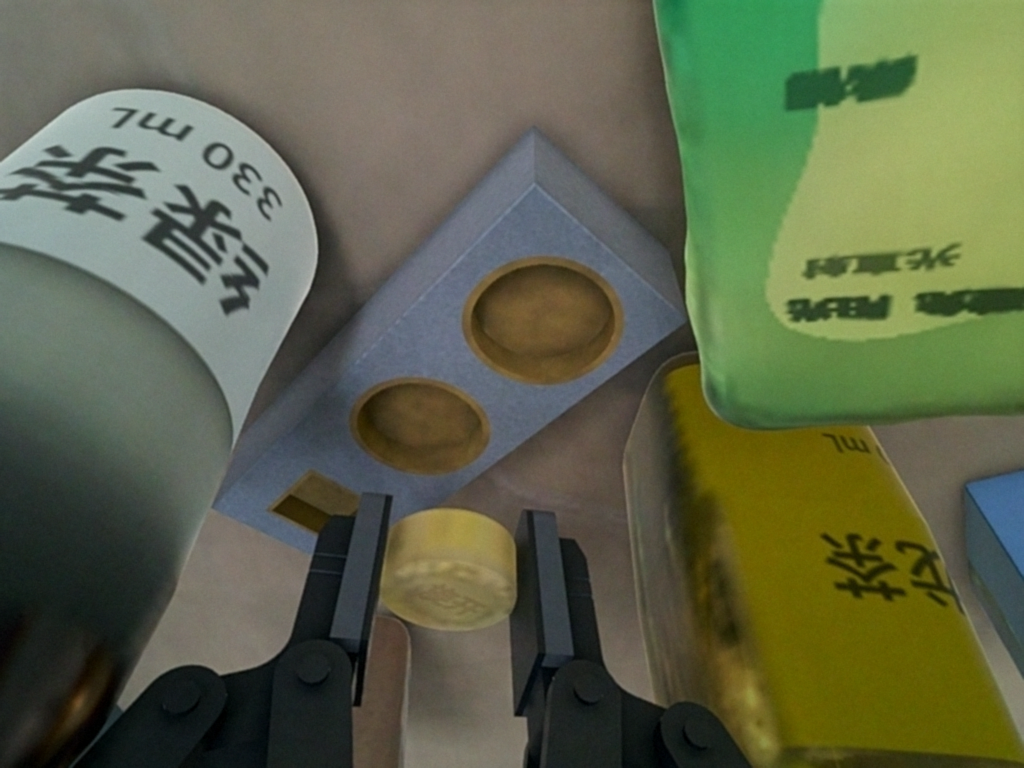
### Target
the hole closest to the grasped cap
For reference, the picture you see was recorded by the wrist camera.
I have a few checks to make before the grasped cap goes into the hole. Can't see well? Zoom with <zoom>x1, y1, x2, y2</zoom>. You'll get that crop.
<zoom>320, 260, 710, 650</zoom>
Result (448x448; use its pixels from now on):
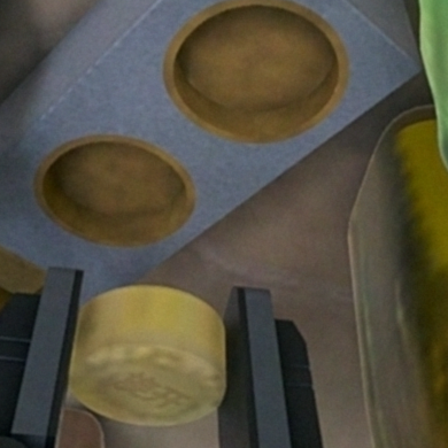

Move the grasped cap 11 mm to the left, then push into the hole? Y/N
No. Tilt the grasped cap's rear end 2° toward the viewer, pivoting on its leading end. Then make that move, and push it straight in.

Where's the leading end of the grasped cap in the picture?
[150, 326]

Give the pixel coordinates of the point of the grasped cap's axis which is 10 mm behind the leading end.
[145, 371]

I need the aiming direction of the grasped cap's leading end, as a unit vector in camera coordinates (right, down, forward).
[0.02, -0.69, 0.72]

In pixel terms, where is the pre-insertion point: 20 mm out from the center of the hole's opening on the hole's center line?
[103, 261]

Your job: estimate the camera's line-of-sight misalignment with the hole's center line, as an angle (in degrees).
46

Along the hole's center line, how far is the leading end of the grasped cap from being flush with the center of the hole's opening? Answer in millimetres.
35 mm

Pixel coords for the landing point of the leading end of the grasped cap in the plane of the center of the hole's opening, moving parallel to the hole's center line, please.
[163, 200]

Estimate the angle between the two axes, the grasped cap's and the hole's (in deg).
3

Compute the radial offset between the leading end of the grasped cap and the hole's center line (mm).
11
